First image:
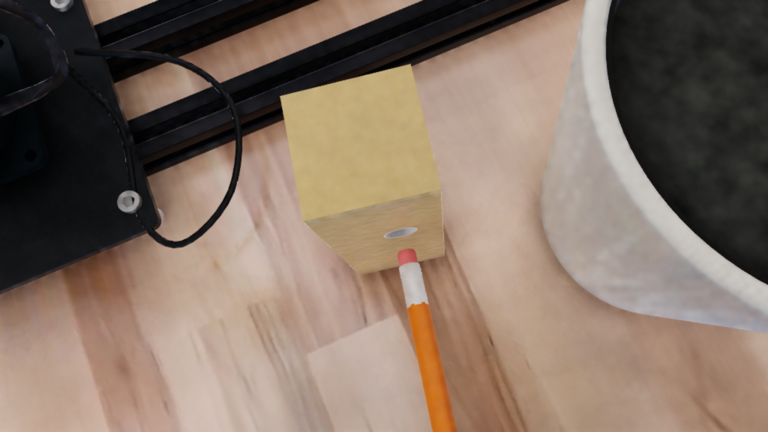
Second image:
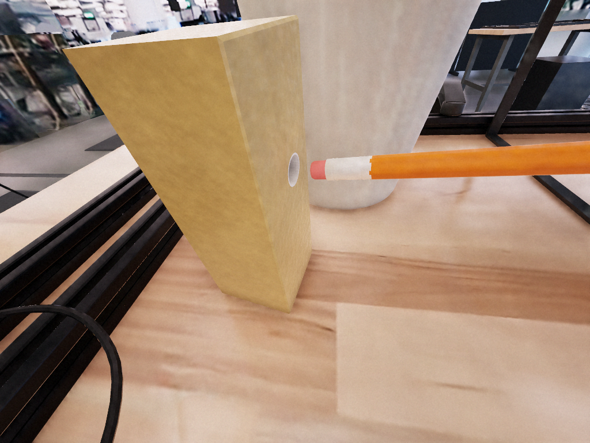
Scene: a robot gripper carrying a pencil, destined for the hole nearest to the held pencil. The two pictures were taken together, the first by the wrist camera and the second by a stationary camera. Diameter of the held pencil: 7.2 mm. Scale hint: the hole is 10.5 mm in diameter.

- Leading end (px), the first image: (405, 251)
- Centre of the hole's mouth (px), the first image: (400, 232)
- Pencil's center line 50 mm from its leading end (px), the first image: (439, 405)
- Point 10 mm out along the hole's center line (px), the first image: (407, 261)
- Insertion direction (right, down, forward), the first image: [-0.21, -0.95, 0.25]
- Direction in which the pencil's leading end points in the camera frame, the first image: [-0.18, -0.89, 0.41]
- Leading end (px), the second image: (312, 170)
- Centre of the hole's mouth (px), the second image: (294, 170)
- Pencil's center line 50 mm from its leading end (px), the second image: (500, 161)
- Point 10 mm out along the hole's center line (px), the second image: (321, 173)
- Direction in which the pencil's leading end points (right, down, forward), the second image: [-0.91, -0.05, 0.41]
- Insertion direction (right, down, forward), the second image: [-0.94, -0.17, 0.29]
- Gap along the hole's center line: 6.5 mm
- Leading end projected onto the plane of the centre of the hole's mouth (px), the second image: (294, 168)
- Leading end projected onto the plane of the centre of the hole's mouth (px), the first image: (401, 232)
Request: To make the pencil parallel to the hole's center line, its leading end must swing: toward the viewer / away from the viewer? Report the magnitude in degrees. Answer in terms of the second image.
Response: Toward, 6°
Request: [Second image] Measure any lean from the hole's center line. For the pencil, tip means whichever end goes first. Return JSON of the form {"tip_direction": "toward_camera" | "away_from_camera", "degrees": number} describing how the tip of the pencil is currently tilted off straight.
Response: {"tip_direction": "away_from_camera", "degrees": 6}
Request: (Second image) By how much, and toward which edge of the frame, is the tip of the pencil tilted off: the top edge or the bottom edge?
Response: 8° toward the bottom edge
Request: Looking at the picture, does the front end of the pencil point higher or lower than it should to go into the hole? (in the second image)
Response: lower
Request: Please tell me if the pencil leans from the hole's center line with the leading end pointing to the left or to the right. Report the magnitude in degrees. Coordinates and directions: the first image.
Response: 0°
